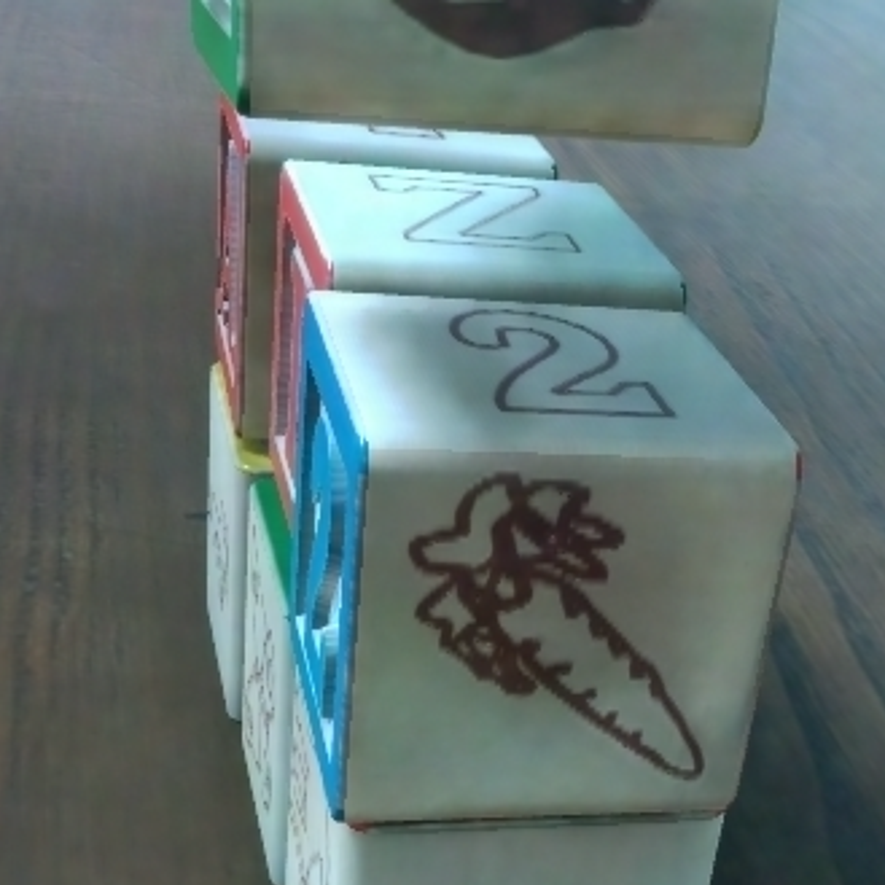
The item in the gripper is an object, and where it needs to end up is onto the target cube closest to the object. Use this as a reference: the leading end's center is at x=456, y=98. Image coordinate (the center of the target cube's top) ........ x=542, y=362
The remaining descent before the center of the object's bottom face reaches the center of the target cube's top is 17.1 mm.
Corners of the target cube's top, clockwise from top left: x=302, y=280, x=685, y=304, x=812, y=453, x=356, y=437
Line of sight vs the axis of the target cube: 70°
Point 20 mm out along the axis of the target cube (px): x=580, y=63
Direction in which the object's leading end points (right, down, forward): [-0.11, 0.87, 0.48]
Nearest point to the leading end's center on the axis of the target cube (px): x=574, y=109
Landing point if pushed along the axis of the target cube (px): x=433, y=356
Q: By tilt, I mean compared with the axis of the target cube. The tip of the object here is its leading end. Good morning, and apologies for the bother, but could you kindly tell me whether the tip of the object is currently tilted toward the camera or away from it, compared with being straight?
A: Toward
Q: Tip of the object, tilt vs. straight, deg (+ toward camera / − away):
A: 4°
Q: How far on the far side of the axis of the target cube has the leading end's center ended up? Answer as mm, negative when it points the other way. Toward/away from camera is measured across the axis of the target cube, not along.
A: -2
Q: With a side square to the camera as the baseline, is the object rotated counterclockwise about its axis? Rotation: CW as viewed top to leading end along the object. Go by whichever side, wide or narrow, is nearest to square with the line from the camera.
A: Yes
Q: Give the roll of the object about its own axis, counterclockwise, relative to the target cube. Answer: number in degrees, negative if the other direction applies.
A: 1
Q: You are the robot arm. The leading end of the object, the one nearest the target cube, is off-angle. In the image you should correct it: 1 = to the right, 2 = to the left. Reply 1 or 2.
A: 2
